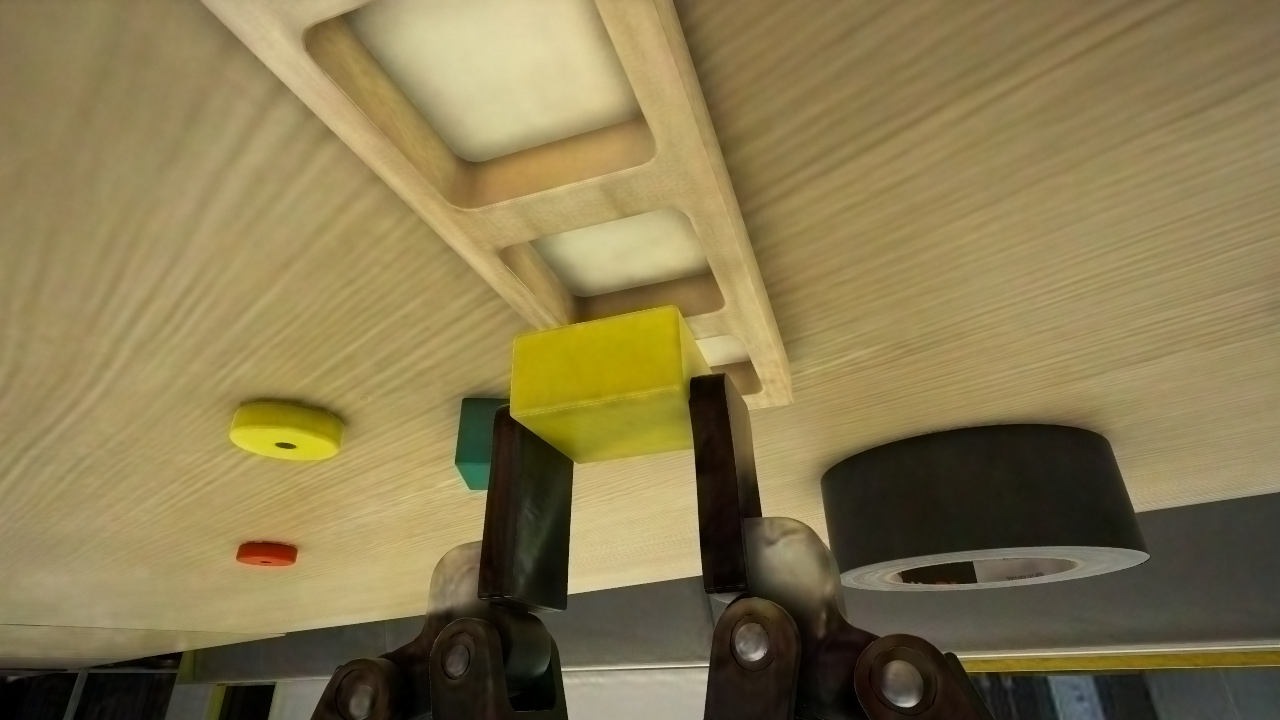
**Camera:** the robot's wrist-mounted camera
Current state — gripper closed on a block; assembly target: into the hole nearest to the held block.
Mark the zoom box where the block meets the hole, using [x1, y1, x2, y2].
[420, 130, 810, 520]
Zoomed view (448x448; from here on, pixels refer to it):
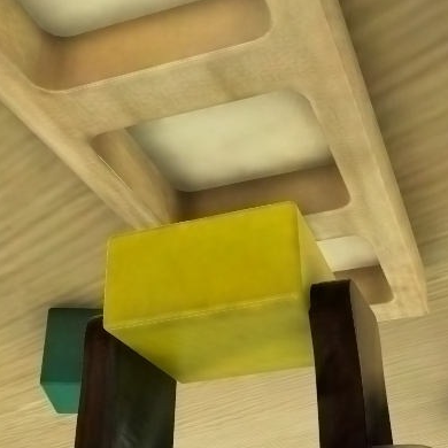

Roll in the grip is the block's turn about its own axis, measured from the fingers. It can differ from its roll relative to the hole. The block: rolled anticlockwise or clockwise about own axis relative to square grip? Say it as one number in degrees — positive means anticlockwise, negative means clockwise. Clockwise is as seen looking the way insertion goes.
-2

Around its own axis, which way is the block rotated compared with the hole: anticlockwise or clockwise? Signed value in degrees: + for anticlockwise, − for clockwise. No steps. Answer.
-1

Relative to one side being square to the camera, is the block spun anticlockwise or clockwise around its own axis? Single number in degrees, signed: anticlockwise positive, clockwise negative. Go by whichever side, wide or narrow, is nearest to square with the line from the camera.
19

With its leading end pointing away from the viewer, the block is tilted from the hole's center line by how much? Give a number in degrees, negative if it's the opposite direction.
0

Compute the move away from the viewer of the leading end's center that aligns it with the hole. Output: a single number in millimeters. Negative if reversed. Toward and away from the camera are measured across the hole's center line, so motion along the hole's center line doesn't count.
2

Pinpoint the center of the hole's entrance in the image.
(229, 175)

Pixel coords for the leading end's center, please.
(229, 258)

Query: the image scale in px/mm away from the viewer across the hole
3.0

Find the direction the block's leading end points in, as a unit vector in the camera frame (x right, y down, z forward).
[-0.03, -0.89, 0.45]
